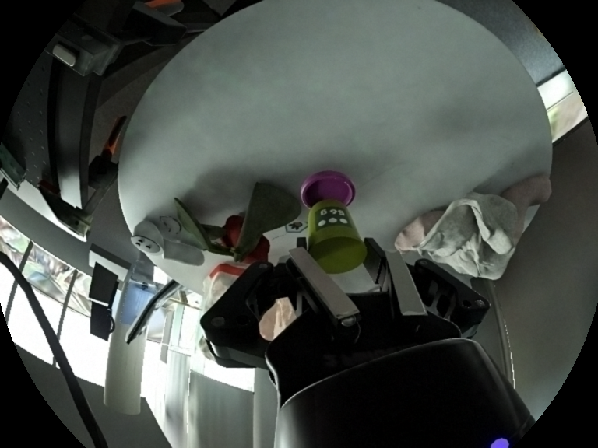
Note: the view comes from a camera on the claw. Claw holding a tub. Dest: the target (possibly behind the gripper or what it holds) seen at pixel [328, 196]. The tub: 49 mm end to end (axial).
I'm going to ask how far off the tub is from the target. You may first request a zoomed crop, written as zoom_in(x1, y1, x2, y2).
zoom_in(250, 130, 400, 280)
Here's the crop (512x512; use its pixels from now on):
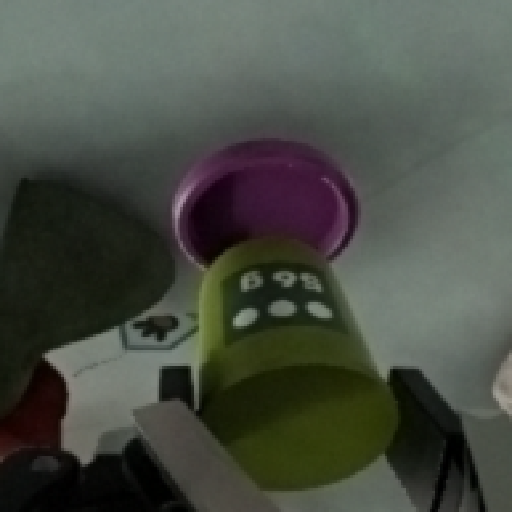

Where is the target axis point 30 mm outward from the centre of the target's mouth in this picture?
(278, 315)

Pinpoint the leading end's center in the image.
(268, 289)

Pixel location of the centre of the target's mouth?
(268, 225)

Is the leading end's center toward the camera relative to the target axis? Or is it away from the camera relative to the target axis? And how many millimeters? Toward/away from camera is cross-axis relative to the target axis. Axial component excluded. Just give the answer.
Away, 12.8 mm

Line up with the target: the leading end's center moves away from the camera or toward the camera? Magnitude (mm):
Toward, 12.8 mm

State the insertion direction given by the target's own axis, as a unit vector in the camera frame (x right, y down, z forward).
[0.01, -0.80, 0.60]

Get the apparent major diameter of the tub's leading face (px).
136 px

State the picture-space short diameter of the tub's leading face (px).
102 px

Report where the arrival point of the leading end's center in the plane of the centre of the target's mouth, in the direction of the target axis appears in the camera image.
(265, 258)

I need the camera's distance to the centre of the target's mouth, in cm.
19.5 cm

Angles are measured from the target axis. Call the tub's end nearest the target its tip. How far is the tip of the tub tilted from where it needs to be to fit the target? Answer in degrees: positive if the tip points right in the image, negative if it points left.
-2°

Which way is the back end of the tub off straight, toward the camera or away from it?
Toward the camera, by 9°.

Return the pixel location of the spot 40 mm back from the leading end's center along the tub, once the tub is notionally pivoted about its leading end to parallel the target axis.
(280, 418)

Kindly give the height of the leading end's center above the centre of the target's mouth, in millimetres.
11.3 mm

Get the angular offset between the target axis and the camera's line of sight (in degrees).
46°

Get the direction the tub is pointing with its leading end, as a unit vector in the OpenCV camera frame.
[0.00, -0.69, 0.72]
